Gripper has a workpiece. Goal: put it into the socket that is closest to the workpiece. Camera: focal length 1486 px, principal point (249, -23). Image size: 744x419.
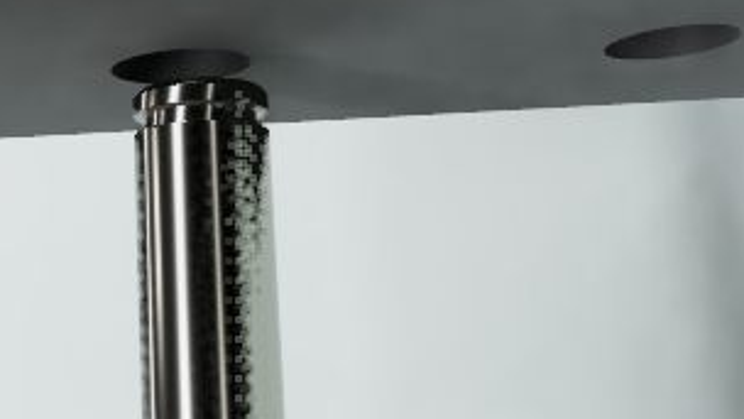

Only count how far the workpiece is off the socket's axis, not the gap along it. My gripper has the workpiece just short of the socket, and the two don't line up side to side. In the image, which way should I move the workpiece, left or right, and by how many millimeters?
Left, 1.5 mm
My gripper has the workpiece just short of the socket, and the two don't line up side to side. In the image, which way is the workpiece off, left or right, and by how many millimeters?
Right, 1.5 mm
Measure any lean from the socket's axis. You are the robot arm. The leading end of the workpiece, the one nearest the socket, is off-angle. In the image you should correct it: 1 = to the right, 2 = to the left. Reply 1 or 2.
2
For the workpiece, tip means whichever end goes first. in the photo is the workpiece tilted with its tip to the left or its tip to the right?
right
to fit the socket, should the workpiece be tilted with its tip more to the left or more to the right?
left
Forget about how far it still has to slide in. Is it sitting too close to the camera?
Yes
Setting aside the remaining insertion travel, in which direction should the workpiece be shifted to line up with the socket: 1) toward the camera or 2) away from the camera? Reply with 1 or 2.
2
